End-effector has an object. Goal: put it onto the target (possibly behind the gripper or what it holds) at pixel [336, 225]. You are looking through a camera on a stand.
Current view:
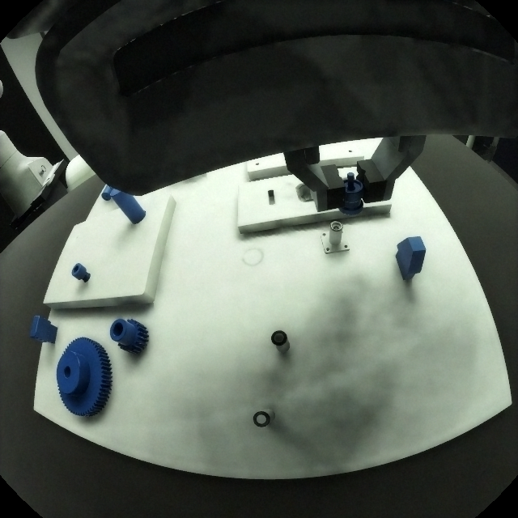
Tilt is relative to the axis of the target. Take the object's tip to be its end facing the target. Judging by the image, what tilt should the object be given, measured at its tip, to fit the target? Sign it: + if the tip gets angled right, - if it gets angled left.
-4°
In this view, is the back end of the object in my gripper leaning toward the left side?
Yes
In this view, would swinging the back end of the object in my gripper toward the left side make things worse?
Yes
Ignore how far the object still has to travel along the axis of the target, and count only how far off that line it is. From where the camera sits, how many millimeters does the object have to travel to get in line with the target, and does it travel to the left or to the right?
7.2 mm, to the left
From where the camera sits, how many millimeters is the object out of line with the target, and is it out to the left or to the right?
7.2 mm, to the right
